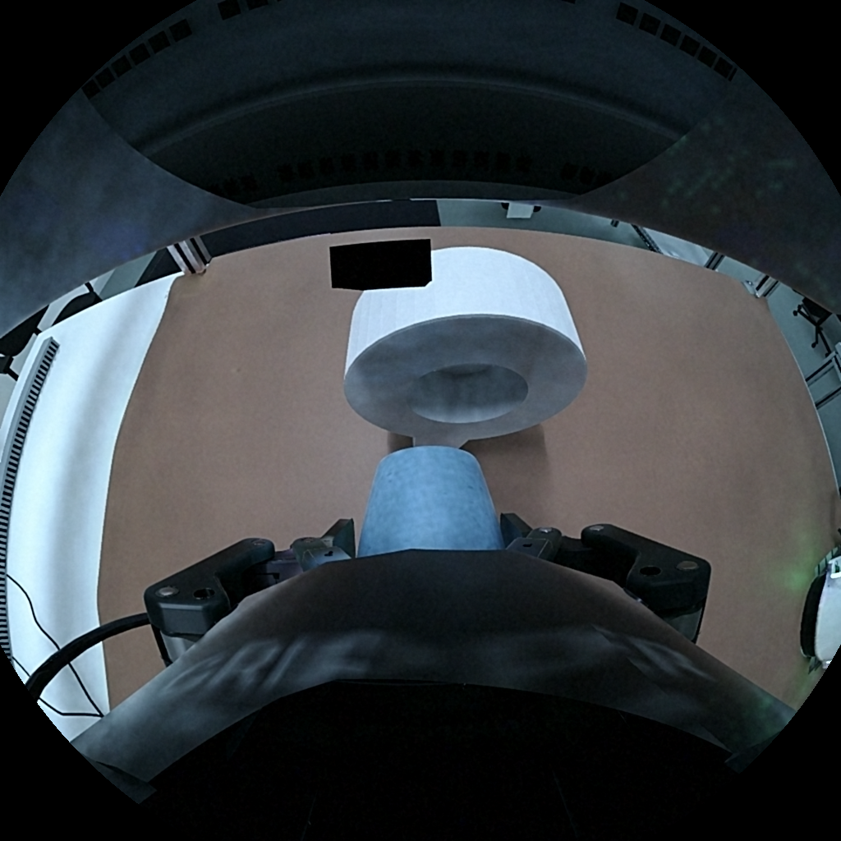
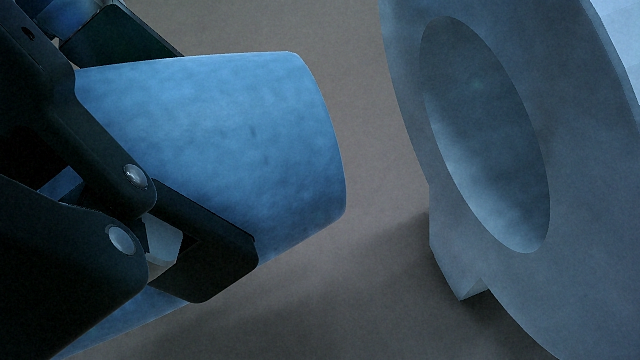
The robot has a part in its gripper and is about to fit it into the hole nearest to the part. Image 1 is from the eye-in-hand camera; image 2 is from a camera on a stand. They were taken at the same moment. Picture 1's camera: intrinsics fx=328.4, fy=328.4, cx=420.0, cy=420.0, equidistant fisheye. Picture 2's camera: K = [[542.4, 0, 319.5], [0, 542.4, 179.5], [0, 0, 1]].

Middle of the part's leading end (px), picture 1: (427, 467)
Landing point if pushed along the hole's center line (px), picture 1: (426, 398)
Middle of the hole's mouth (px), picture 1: (467, 397)
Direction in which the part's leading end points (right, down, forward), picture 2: [0.94, -0.30, 0.18]
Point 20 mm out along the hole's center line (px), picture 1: (470, 430)
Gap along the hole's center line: 4.04 cm

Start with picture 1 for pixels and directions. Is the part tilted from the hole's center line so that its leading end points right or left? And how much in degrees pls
1° left

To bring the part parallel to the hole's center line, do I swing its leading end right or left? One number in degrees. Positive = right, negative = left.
1
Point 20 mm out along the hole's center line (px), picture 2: (410, 162)
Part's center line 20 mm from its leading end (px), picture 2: (255, 154)

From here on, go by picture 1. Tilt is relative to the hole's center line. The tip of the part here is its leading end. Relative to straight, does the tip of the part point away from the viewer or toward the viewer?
away

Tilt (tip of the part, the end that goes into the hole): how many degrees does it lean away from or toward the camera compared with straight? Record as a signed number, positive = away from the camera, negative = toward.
7°

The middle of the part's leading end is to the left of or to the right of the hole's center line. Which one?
Left

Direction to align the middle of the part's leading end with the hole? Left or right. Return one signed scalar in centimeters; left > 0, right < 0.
-2.35
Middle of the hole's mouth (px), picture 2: (474, 137)
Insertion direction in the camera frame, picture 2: [0.93, -0.37, 0.07]
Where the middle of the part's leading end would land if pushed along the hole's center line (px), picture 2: (436, 89)
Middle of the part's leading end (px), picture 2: (317, 135)
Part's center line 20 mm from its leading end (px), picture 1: (429, 503)
